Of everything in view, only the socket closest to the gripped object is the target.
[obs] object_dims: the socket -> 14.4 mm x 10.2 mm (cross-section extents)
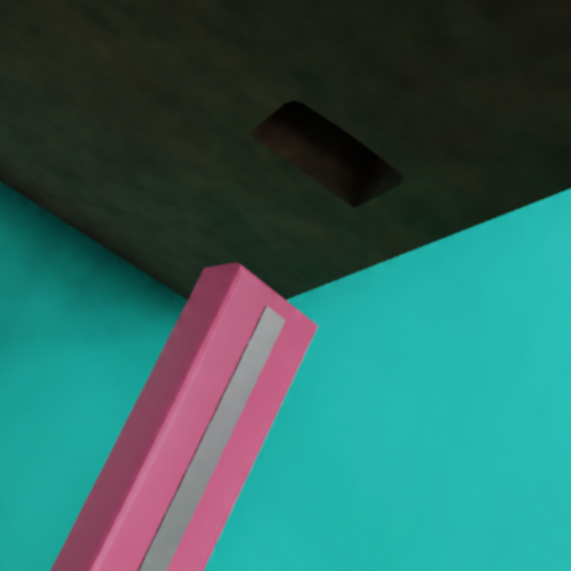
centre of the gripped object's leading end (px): (263, 296)
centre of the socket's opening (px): (327, 155)
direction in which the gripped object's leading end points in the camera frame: [0.44, -0.87, 0.24]
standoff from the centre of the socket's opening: 1.91 cm
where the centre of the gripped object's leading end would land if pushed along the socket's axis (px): (344, 130)
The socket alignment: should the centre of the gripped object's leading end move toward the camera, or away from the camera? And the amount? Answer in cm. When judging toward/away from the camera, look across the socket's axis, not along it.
away, 0.53 cm
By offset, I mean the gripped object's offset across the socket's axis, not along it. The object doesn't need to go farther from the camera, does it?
Yes, it does.
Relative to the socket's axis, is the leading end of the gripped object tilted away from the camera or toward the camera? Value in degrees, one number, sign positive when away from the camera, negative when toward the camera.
0
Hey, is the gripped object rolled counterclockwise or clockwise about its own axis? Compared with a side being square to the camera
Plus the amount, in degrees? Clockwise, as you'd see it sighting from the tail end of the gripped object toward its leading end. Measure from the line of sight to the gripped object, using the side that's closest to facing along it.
clockwise, 31 deg
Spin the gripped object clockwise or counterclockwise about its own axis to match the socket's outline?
counterclockwise
